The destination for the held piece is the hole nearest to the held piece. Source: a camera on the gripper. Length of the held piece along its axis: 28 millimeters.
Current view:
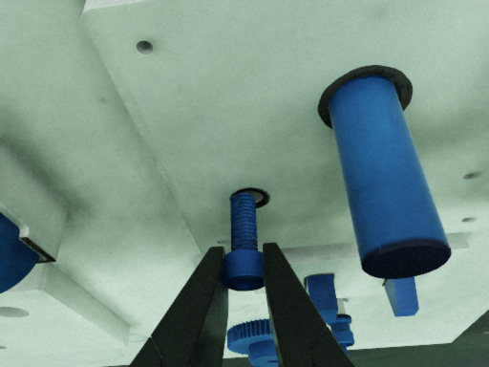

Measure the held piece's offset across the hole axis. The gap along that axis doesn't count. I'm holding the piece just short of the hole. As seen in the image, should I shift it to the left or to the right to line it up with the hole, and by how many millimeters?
To the right, 2.3 mm

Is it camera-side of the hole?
Yes.

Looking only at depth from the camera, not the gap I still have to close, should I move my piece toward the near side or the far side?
Toward the far side.
